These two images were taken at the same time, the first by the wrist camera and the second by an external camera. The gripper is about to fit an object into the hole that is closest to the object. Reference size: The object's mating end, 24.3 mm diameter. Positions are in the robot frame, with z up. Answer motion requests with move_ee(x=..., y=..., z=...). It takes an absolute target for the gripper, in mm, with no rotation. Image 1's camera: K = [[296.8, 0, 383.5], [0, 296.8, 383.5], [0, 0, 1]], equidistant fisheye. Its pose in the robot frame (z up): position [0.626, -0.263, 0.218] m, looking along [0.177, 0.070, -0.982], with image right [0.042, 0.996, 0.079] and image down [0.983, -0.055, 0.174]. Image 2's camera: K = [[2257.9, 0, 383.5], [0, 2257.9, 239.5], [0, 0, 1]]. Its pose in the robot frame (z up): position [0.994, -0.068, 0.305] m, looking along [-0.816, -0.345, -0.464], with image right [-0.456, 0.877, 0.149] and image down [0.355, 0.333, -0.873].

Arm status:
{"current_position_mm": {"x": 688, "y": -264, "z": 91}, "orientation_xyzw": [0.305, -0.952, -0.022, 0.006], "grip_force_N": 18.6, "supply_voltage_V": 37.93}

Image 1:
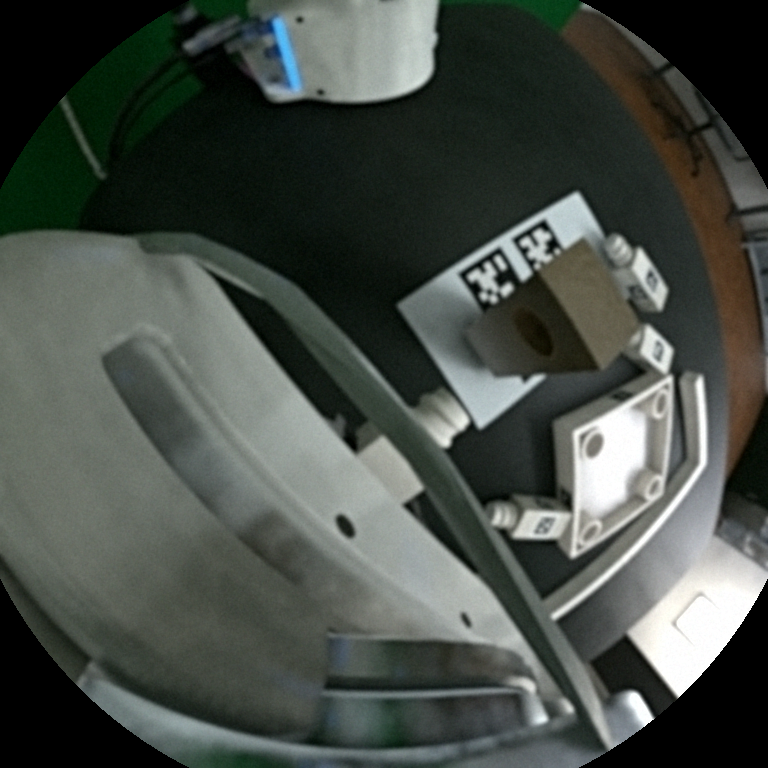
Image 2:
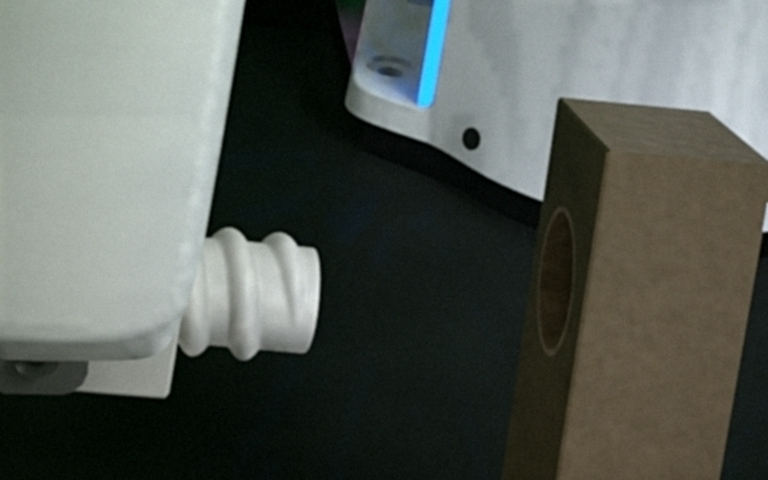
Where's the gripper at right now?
{"x": 688, "y": -264, "z": 91}
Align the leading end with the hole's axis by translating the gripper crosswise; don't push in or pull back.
move_ee(x=683, y=-267, z=96)
